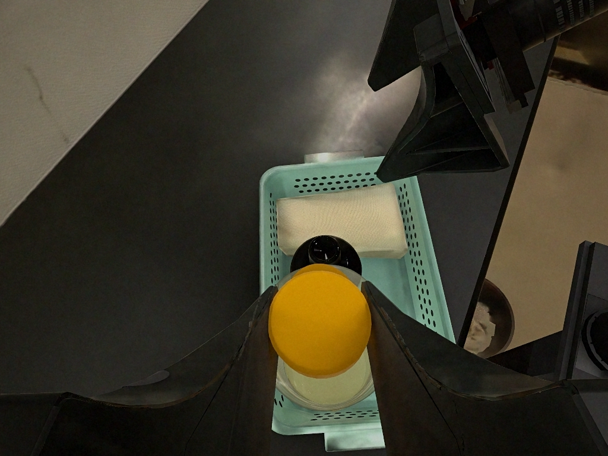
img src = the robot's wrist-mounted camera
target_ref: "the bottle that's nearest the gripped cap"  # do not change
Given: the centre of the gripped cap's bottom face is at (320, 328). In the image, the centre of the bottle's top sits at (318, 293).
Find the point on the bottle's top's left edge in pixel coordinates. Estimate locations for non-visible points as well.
(285, 294)

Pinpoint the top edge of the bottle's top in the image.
(318, 262)

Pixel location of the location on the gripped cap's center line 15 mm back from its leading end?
(318, 319)

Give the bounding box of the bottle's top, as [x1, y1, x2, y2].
[286, 262, 352, 327]

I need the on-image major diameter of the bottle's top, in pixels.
66 px

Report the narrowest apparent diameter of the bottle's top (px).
64 px

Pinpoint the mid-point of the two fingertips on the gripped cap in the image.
(317, 280)

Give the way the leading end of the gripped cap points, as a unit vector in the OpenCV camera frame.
[0.07, 0.44, 0.90]

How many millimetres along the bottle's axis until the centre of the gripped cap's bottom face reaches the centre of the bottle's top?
17.8 mm

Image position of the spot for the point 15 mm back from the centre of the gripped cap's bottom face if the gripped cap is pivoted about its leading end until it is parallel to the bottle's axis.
(318, 318)

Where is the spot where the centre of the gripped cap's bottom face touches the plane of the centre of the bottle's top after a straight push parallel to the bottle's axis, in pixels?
(322, 337)

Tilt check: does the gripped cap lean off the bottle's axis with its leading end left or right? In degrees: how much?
0°

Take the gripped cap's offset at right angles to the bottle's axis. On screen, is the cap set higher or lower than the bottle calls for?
lower

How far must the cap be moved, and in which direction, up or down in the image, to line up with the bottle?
17.6 mm up

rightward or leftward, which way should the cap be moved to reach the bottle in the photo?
leftward

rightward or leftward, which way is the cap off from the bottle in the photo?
rightward
